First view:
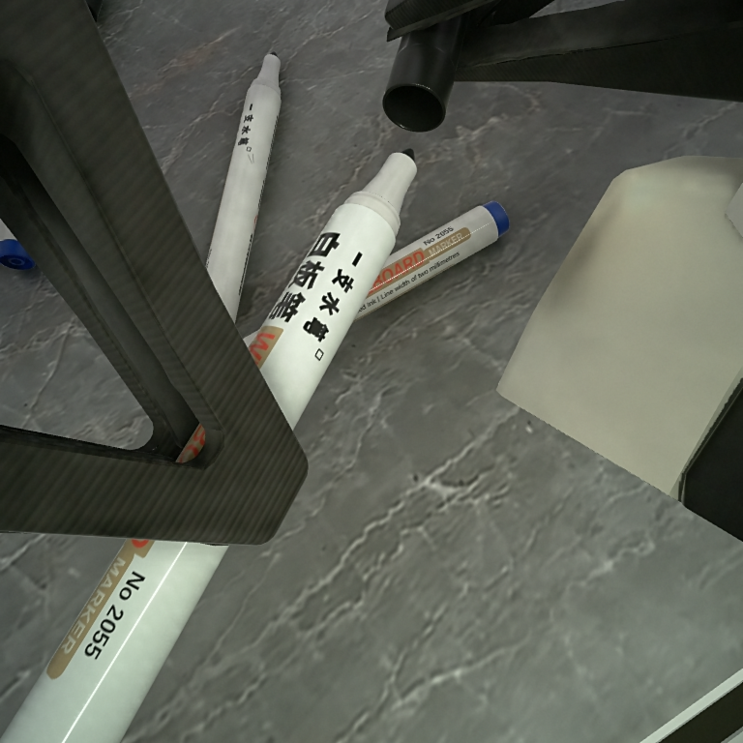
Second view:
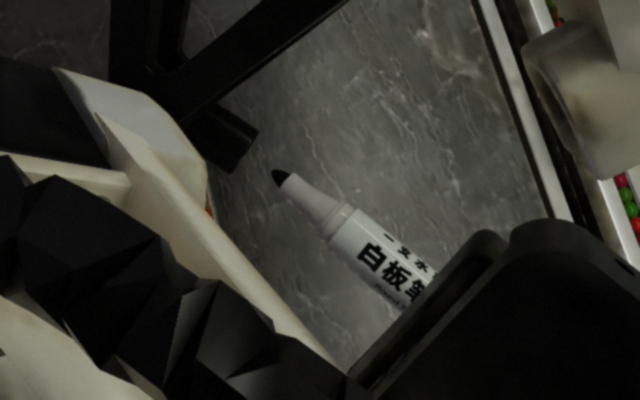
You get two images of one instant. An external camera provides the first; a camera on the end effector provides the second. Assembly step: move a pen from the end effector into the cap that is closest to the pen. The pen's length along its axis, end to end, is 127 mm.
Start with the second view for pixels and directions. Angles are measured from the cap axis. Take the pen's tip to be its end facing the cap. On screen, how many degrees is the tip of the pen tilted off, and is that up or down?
6°, up
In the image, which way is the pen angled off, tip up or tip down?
Tip up
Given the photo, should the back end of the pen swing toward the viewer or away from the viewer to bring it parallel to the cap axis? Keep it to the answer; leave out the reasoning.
Away
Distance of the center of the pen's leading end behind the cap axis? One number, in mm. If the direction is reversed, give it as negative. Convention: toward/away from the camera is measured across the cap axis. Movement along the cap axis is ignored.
+3.0
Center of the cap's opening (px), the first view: (413, 109)
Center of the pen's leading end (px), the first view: (411, 150)
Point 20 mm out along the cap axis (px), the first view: (392, 187)
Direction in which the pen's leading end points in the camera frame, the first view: [0.42, -0.82, 0.38]
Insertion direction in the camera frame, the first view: [0.24, -0.93, 0.26]
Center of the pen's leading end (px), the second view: (272, 170)
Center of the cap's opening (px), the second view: (244, 153)
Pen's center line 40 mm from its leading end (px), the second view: (390, 268)
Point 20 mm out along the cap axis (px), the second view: (309, 196)
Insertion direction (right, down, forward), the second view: [-0.83, -0.55, -0.11]
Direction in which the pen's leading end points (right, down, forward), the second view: [-0.77, -0.63, 0.11]
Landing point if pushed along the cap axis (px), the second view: (245, 153)
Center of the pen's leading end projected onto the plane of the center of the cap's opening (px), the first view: (419, 119)
